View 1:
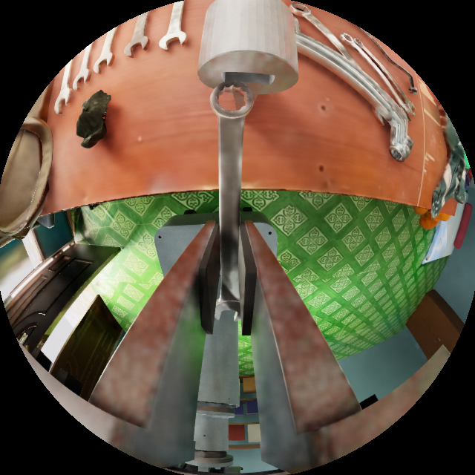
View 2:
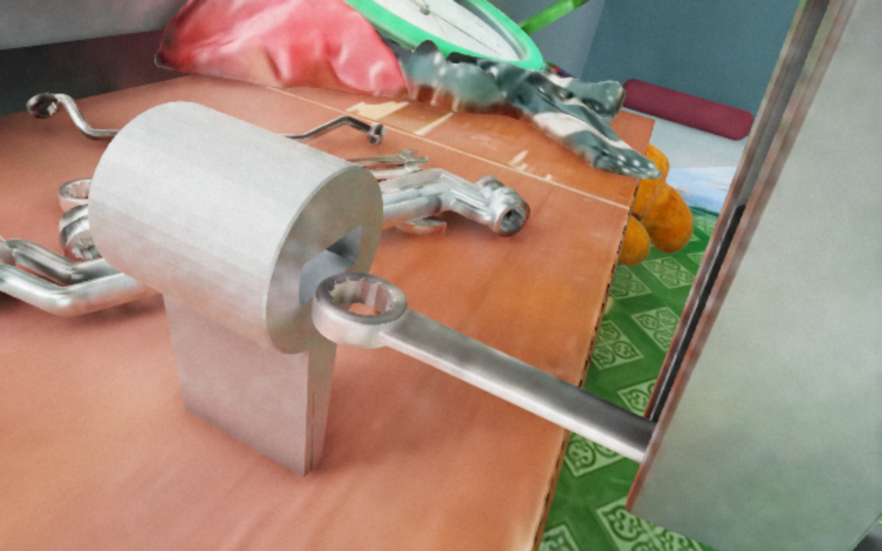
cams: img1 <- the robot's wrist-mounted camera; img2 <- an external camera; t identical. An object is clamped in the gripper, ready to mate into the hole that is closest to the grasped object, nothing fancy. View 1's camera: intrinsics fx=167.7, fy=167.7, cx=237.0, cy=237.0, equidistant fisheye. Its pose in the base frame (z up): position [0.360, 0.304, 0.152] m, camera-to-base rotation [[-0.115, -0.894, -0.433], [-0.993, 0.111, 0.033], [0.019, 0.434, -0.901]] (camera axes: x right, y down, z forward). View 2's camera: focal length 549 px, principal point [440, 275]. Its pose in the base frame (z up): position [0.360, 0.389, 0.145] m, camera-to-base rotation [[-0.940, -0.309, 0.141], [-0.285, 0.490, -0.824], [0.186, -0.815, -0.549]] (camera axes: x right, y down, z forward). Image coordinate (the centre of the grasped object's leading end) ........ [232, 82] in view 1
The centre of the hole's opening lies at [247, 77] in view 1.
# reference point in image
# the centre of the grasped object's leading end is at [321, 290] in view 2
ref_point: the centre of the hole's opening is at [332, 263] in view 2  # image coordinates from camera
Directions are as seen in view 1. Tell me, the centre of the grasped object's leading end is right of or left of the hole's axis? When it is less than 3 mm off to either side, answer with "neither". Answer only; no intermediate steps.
Left
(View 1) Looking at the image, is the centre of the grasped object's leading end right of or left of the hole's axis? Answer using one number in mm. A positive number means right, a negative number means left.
-7
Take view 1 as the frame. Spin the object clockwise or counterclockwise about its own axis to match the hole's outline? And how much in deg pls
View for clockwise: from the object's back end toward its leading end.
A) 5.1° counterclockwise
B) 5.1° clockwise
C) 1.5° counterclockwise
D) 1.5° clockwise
A
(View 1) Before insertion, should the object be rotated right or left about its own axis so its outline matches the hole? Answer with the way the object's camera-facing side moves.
Left
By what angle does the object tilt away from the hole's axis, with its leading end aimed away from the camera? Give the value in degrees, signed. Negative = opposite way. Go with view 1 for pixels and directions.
-0.7
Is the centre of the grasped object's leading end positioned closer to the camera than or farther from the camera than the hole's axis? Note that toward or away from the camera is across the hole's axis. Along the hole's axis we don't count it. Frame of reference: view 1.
Farther
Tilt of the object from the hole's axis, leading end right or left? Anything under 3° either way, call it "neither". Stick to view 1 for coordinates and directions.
neither
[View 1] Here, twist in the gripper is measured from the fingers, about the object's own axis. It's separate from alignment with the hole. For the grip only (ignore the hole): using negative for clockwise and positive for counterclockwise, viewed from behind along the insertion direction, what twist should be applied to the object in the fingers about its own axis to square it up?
4.1°
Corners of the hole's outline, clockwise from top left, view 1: [220, 72], [276, 75], [271, 84], [222, 82]
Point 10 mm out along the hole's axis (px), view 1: [247, 95]
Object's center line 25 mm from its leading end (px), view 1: [230, 129]
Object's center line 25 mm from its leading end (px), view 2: [422, 338]
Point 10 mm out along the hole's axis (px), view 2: [370, 280]
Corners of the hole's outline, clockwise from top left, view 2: [300, 266], [362, 223], [358, 260], [298, 308]
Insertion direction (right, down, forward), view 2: [-0.89, -0.38, 0.26]
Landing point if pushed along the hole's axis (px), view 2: [312, 286]
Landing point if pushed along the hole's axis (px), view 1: [232, 79]
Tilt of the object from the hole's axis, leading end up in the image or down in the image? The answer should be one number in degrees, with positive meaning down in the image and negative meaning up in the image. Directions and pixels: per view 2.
-0.2
